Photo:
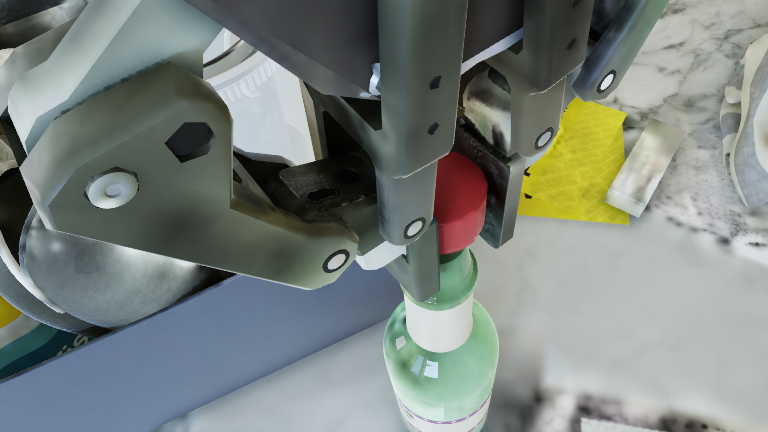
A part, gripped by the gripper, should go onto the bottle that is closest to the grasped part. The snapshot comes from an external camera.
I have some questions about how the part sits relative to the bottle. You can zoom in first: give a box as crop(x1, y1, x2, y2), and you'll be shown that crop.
crop(380, 150, 520, 290)
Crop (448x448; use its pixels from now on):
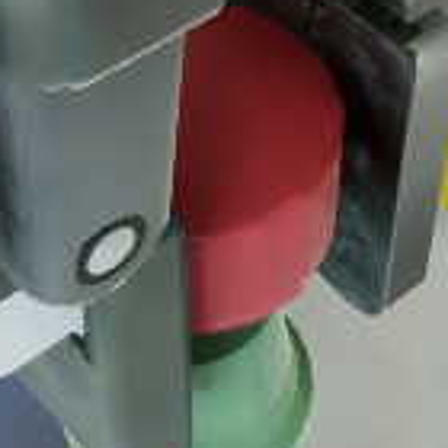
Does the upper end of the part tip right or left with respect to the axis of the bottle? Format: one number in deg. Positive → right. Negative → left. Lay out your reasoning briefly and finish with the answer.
Bottom at [197, 217]
10 mm back along its center line: [193, 147]
If it were straight, that would be at [195, 147]
The difference has a component of 1.3 px left
At about 12.44 px/mm, that's 1.3 / 12.44 = 0.1 mm
Its upper end leans asin(0.1 / 10) = 1° that way, so its bottom points right
Final answer: -1
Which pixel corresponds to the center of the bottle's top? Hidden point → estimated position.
[180, 282]
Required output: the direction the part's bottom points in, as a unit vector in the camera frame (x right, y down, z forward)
[0.12, 0.57, 0.82]
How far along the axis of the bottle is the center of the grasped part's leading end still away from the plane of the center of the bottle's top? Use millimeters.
11.5 mm
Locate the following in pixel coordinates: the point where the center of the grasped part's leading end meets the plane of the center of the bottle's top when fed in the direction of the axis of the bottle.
[199, 287]
